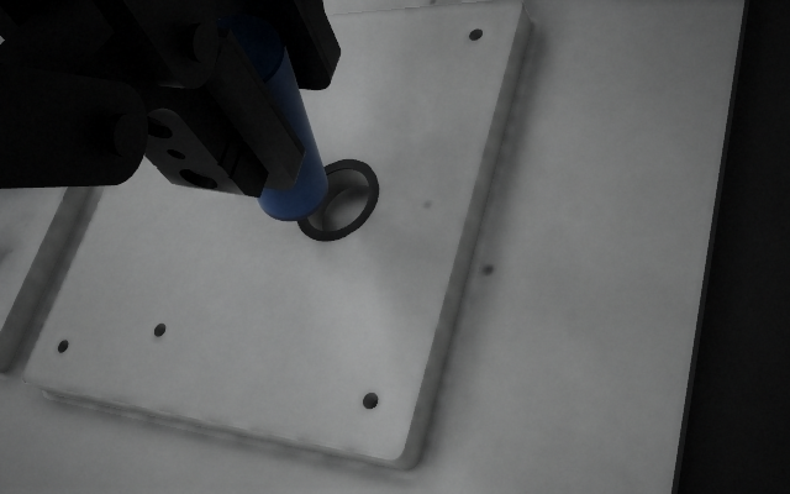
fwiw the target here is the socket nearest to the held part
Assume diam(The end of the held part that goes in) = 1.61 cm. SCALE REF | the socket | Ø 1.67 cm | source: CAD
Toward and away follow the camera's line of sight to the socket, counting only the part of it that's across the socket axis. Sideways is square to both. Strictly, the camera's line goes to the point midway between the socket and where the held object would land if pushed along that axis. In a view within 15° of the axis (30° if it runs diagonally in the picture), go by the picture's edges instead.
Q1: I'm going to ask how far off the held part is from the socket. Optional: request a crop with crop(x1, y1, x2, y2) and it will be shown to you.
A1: crop(220, 100, 390, 270)
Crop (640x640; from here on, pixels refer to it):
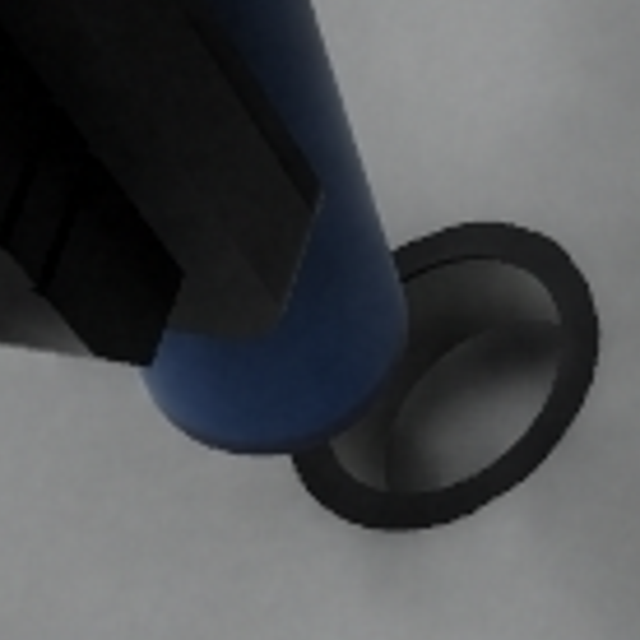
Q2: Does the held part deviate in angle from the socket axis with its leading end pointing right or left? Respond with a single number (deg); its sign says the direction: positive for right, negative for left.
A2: -12
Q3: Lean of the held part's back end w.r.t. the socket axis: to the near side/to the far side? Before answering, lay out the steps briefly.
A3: Leading end at x=274, y=336
10 mm back along its center line: x=240, y=253
If it were straight, that would be at x=182, y=247
The difference has a component of 36.5 px to the near side
At about 12.45 px/mm, that's 36.5 / 12.45 = 2.9 mm
Its back end leans asin(2.9 / 10) = 17° that way, so its leading end points to the far side
=> Near side
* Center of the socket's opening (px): x=439, y=372
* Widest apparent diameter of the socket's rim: 272 px
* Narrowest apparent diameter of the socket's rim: 202 px
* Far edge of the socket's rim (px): x=369, y=303
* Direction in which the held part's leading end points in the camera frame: [0.07, 0.40, 0.92]
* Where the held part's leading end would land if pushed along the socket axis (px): x=376, y=435
